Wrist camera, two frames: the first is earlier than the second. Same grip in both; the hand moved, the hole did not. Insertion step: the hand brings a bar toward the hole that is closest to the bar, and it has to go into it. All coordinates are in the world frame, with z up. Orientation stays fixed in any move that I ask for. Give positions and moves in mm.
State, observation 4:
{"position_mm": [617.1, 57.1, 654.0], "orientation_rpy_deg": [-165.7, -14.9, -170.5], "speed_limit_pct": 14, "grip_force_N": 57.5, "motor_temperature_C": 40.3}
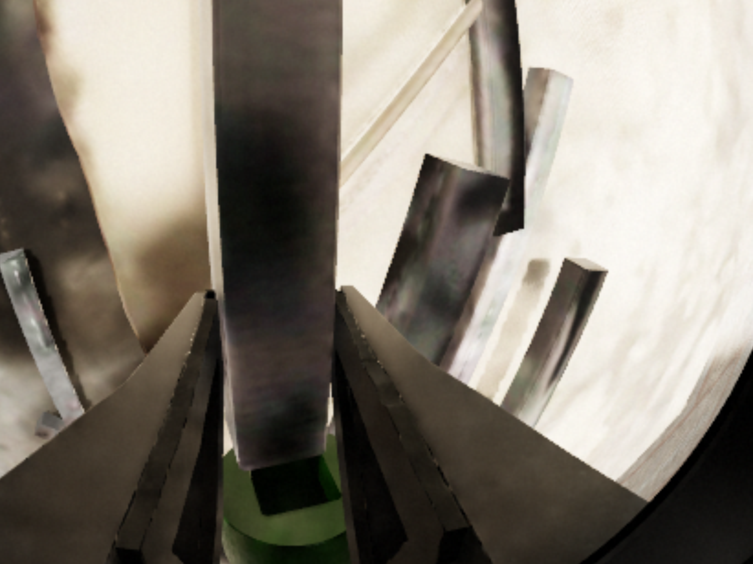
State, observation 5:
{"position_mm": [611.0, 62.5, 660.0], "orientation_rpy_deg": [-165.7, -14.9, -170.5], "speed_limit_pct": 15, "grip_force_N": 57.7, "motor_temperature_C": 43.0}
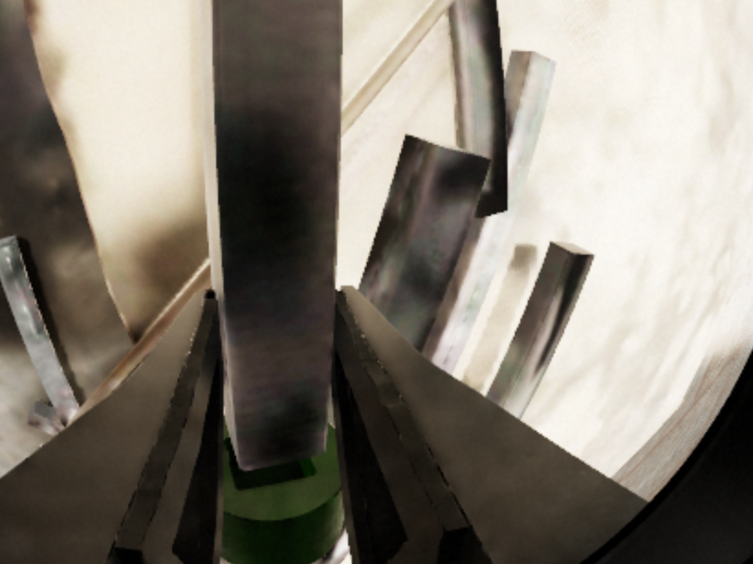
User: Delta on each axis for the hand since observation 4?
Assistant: [-6.1, 5.4, 6.0]
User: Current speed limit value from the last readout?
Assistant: 15%
